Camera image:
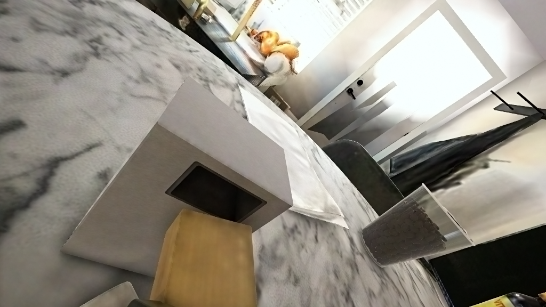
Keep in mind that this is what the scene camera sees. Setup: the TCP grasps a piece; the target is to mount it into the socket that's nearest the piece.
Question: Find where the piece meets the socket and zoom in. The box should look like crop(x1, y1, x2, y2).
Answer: crop(110, 67, 350, 307)
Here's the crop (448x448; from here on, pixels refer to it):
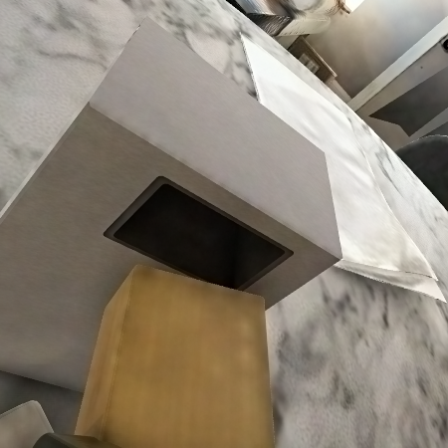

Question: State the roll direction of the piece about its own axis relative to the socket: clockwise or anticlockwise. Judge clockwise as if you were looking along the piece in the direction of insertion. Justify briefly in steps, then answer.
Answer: Across its leading end, its midline runs from [119, 285] to [245, 314]
Matched to the socket, that would run from [124, 279] to [240, 319]
So it's rolled about 9° anticlockwise
Final answer: Anticlockwise

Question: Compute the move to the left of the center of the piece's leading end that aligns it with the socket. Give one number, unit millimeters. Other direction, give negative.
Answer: -1.0

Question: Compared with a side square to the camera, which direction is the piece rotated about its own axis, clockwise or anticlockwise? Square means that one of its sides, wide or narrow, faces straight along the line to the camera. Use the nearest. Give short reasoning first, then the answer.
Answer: Across its leading end, its midline runs from [119, 285] to [245, 314]
Square to the camera, that would run from [115, 301] to [254, 300]
So it's rolled about 23° clockwise
Final answer: Clockwise

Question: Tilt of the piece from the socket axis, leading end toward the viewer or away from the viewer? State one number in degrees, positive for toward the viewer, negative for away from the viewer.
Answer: 1

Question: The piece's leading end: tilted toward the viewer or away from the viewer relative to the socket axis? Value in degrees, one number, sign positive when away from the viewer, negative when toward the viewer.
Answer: -1

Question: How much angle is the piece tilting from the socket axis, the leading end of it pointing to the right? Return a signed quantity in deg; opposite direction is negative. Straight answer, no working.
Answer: -5

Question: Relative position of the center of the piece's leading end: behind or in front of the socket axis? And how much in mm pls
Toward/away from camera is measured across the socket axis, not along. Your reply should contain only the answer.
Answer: 7.8 mm behind

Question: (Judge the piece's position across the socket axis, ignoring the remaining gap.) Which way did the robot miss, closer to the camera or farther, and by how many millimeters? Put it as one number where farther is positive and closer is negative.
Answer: +7.8 mm
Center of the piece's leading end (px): [187, 301]
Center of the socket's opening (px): [202, 244]
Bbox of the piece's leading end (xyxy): [104, 261, 265, 332]
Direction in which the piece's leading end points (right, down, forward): [-0.14, -0.64, 0.75]
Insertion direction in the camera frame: [-0.07, -0.61, 0.79]
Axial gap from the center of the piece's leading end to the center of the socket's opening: 7.3 mm
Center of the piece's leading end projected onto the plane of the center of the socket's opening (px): [193, 269]
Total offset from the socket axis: 7.9 mm
